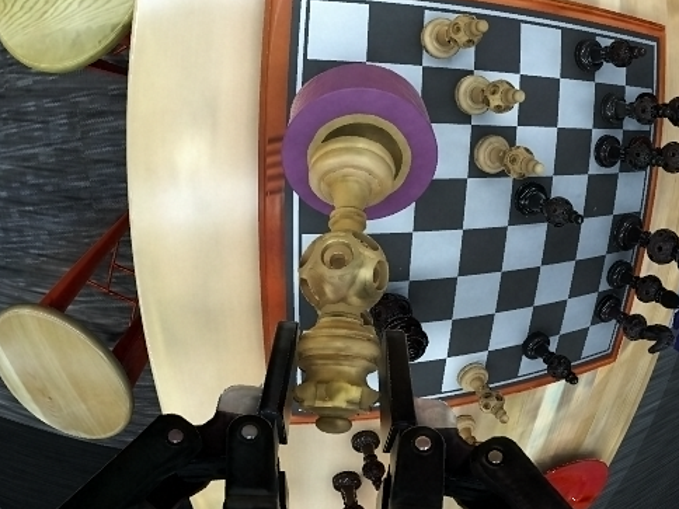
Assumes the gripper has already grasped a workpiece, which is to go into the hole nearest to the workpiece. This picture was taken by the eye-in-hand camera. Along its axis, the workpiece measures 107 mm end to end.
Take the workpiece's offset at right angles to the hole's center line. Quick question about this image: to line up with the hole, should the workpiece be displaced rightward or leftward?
It should be displaced rightward.
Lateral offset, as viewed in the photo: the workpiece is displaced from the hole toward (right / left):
Left
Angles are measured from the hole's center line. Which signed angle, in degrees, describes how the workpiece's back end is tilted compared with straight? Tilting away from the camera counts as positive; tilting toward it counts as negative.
+15°
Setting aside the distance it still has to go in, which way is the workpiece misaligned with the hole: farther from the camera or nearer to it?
Nearer
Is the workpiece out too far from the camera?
No
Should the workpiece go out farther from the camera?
Yes
